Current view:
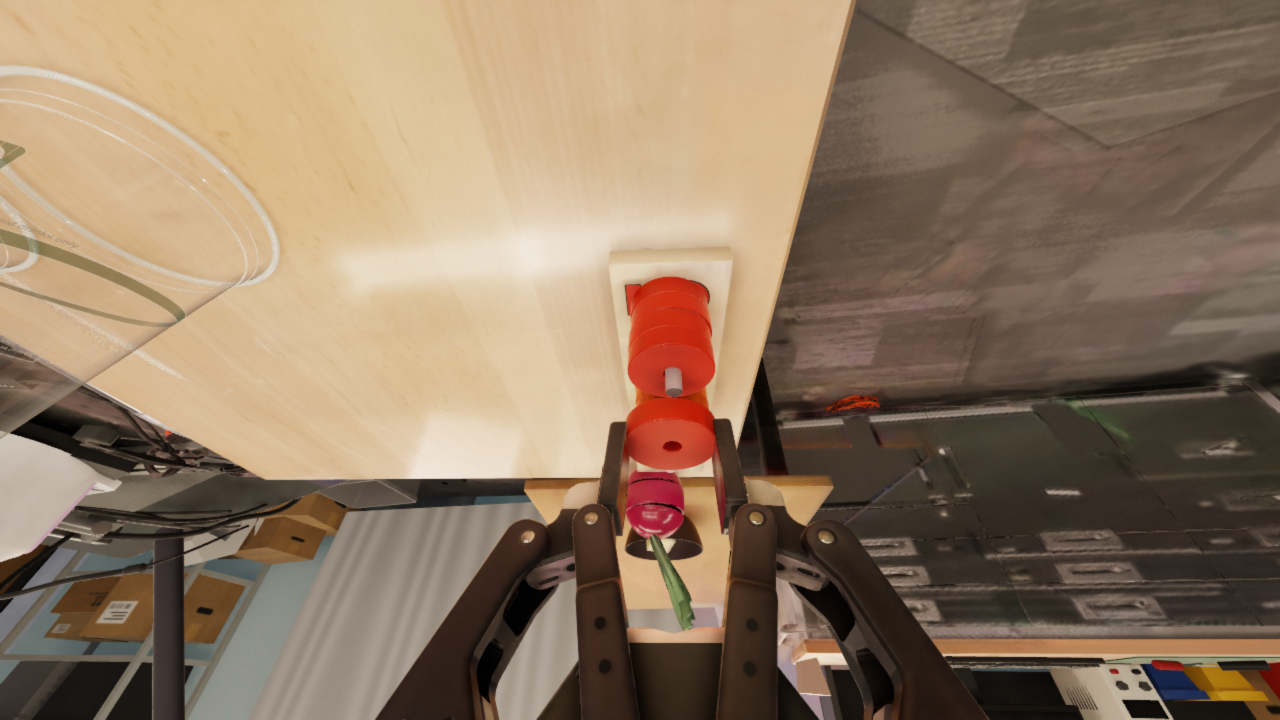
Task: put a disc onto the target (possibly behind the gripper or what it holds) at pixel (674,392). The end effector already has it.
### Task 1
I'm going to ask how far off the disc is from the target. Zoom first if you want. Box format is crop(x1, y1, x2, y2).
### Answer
crop(610, 350, 740, 480)
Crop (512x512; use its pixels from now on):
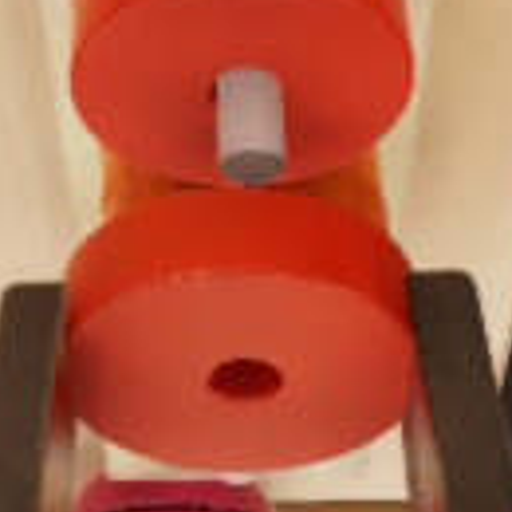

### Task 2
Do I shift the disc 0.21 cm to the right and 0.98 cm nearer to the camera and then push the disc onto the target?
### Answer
No. Swing the disc's tail end 4 deg further from the camera, pivoting on its leading end. Then make that move, and slide it straight on.

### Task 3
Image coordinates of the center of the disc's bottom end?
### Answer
(237, 296)

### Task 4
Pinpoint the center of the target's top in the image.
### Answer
(252, 168)

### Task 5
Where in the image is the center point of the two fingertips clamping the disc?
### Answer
(238, 325)

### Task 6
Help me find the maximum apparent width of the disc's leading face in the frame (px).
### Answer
357

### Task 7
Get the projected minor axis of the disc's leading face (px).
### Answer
207

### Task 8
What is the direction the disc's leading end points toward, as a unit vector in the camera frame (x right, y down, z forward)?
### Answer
[0.04, -0.72, 0.70]

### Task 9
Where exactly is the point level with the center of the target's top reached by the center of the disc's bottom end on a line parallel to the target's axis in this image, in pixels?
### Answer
(235, 222)

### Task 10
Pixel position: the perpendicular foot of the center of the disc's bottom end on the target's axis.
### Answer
(255, 244)
